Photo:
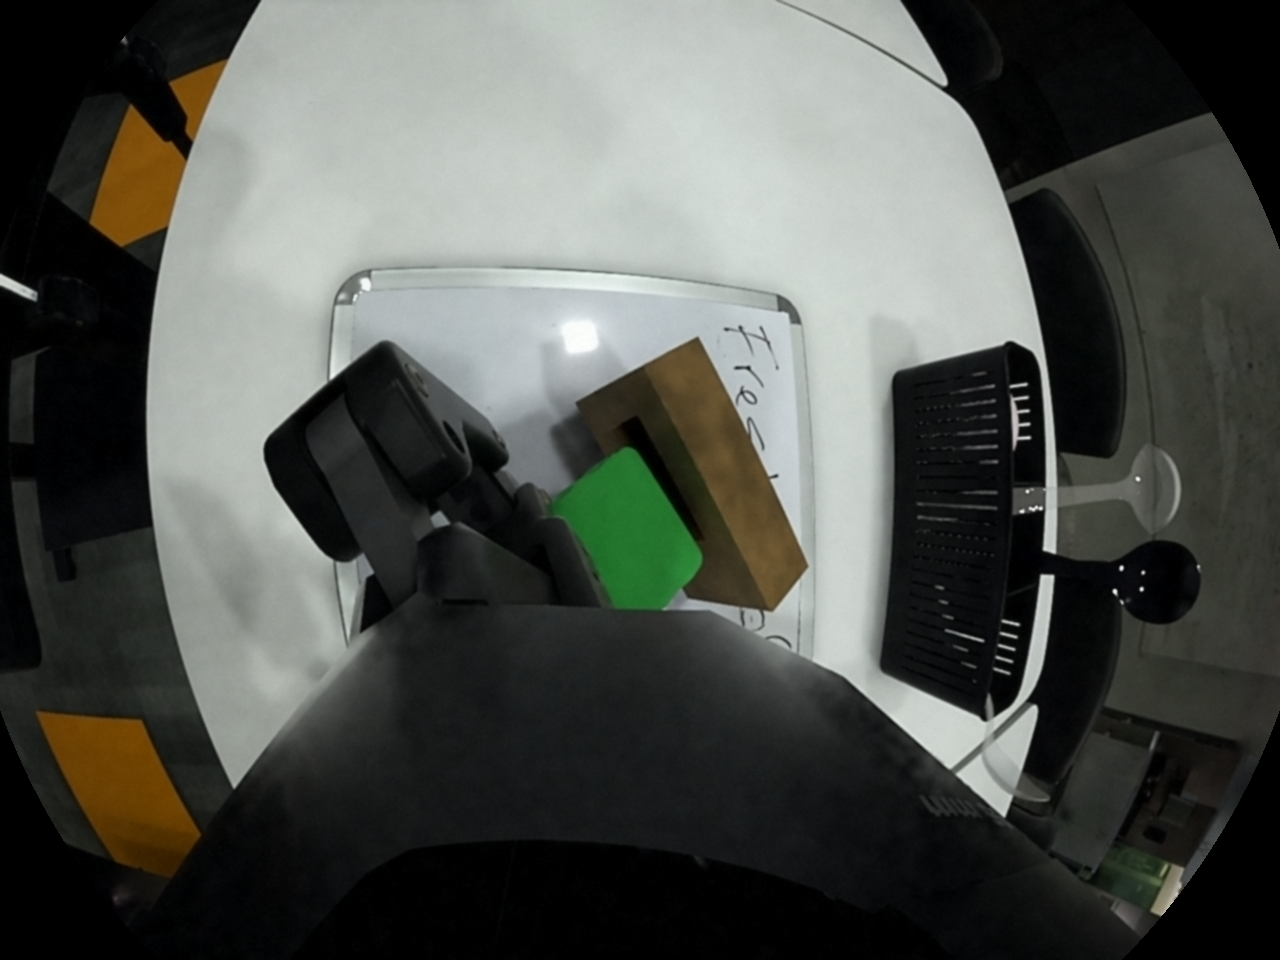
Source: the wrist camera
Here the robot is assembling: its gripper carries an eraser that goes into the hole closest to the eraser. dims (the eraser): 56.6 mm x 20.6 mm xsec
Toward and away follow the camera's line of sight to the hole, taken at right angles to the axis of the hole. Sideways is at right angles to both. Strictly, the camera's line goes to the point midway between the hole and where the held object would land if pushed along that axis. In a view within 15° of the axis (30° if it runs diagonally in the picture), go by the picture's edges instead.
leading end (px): [655, 506]
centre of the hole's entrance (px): [657, 482]
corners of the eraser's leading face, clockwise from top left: [607, 458], [635, 445], [705, 555], [673, 559]
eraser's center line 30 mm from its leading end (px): [604, 552]
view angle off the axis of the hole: 58°
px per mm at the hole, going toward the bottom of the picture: 2.5
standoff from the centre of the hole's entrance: 7.9 mm
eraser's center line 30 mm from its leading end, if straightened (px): [601, 551]
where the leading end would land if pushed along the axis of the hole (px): [669, 495]
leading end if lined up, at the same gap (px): [643, 493]
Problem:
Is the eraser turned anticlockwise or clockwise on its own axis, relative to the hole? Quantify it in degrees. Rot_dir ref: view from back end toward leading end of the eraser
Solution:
anticlockwise, 4°
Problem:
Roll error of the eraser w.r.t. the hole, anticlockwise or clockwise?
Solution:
anticlockwise
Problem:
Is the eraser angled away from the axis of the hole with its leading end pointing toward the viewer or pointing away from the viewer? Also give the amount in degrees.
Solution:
away, 4°
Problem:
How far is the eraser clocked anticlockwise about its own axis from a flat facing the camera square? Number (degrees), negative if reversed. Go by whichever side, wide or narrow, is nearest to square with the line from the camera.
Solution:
-16
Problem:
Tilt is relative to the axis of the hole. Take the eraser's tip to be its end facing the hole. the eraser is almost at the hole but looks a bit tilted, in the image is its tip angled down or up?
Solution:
its tip is angled up.
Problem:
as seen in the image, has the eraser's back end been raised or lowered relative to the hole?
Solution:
it's been lowered.
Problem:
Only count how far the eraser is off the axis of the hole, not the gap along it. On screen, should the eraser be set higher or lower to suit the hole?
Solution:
higher
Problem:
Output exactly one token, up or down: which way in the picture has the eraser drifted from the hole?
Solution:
down
